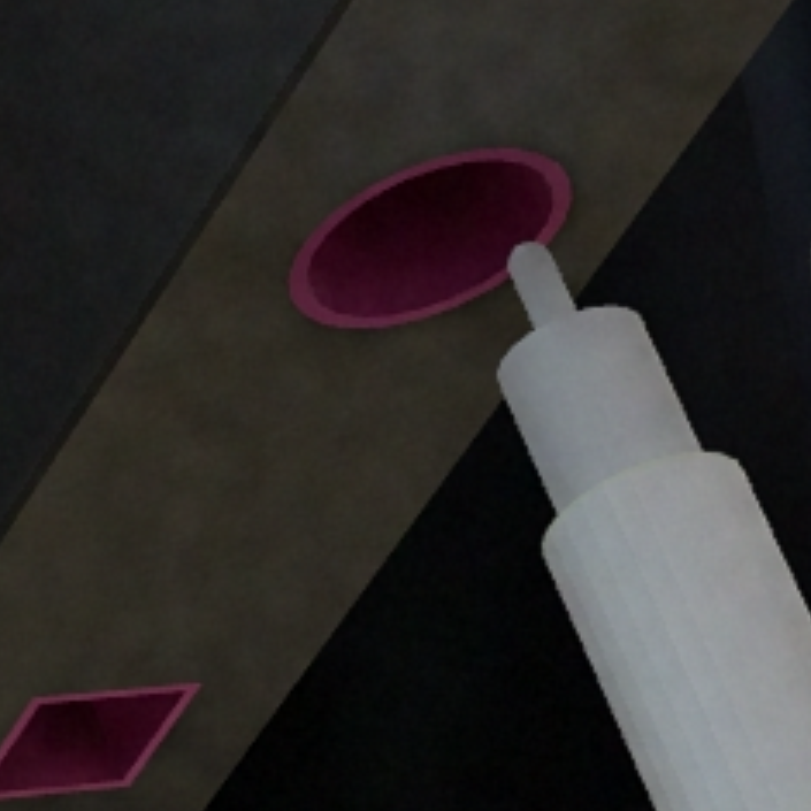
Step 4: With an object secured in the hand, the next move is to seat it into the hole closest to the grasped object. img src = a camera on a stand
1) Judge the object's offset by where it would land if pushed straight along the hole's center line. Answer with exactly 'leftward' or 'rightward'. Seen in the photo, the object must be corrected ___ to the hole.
leftward
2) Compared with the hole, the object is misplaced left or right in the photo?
Right
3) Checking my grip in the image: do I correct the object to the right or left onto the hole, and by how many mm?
Left, 4.6 mm
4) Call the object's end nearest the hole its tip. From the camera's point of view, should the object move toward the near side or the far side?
Toward the far side.
